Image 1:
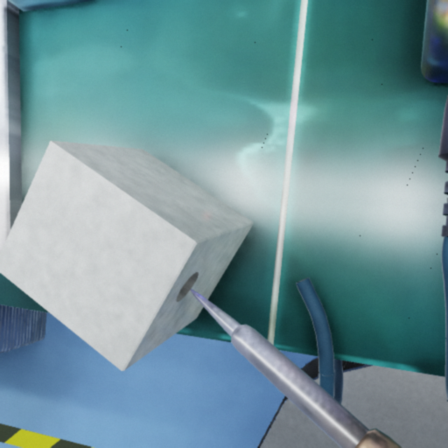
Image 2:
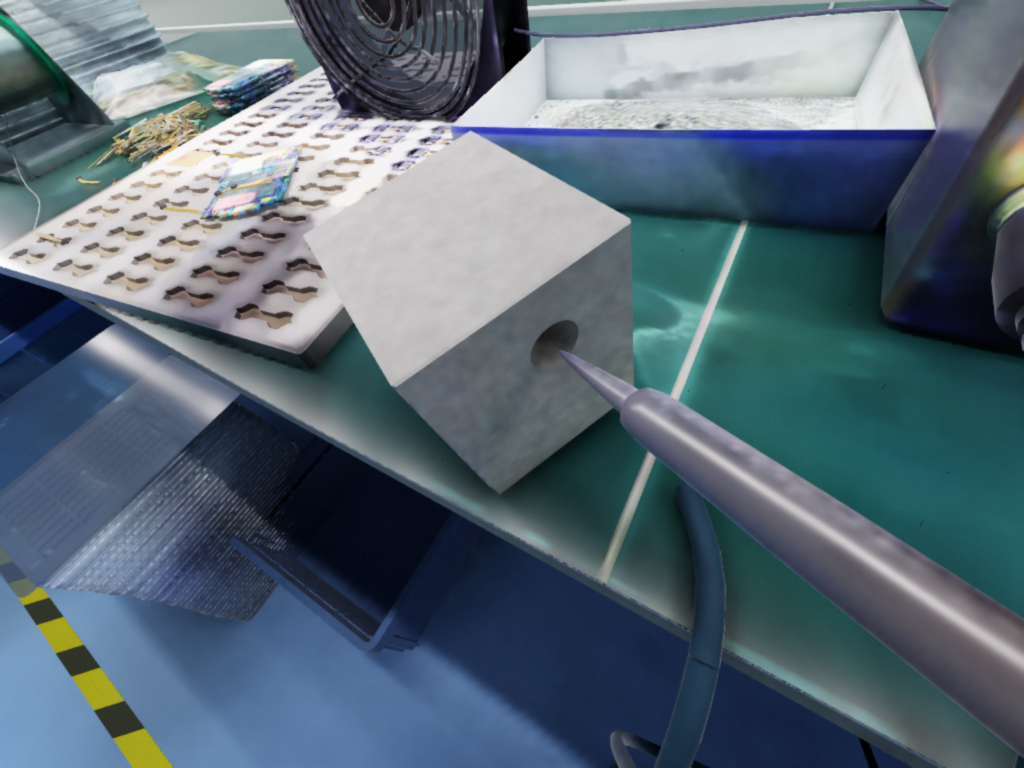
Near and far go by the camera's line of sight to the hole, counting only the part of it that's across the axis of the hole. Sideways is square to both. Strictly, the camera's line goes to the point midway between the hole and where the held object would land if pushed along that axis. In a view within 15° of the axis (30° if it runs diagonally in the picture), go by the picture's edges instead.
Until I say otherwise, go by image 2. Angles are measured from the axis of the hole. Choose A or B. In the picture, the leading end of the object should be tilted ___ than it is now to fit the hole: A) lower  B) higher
B

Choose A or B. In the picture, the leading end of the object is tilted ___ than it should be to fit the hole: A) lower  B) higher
A

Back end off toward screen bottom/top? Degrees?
Toward screen top, 5.3°

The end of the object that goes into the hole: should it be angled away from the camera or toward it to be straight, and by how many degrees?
Toward the camera, 14.0°
